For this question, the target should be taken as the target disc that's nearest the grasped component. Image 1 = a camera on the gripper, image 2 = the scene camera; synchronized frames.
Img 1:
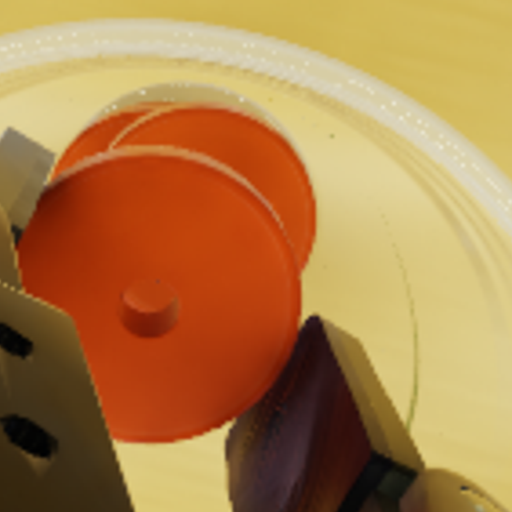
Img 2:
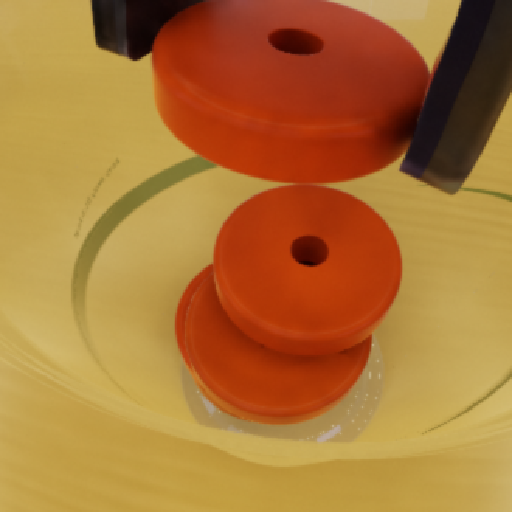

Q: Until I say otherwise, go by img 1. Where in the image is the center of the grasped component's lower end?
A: [148, 285]

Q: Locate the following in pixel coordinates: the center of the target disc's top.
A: [200, 225]

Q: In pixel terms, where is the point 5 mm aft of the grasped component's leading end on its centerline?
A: [148, 298]

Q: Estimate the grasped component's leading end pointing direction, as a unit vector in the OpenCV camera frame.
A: [0.00, -0.28, 0.96]

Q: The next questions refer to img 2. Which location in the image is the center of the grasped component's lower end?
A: [287, 97]

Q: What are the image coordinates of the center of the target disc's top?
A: [309, 250]

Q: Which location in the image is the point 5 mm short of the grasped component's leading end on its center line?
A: [292, 67]

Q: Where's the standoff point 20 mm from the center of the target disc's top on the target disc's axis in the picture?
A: [320, 177]

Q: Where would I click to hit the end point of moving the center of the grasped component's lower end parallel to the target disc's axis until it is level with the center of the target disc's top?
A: [278, 242]

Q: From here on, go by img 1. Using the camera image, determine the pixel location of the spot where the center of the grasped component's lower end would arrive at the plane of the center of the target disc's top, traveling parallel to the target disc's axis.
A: [163, 212]

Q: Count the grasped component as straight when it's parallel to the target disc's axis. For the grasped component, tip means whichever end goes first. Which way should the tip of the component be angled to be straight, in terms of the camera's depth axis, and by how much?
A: Toward the camera, 2°

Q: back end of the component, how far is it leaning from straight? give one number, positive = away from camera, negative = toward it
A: -2°

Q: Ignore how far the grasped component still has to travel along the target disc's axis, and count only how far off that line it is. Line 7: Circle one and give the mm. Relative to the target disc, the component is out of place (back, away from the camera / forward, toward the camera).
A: Forward, toward the camera, 1 mm

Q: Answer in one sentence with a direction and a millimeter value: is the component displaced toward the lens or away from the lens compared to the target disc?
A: It is displaced 1 mm toward the lens.

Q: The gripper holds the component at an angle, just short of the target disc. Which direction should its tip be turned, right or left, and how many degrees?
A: Right, 4 degrees

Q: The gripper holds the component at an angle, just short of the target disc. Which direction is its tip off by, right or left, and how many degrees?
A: Left, 4 degrees

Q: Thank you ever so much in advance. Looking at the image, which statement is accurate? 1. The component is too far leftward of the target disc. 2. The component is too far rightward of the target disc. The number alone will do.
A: 1

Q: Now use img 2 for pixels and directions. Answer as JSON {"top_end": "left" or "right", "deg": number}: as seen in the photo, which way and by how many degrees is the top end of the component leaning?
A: {"top_end": "right", "deg": 4}

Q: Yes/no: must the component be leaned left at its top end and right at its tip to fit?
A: yes
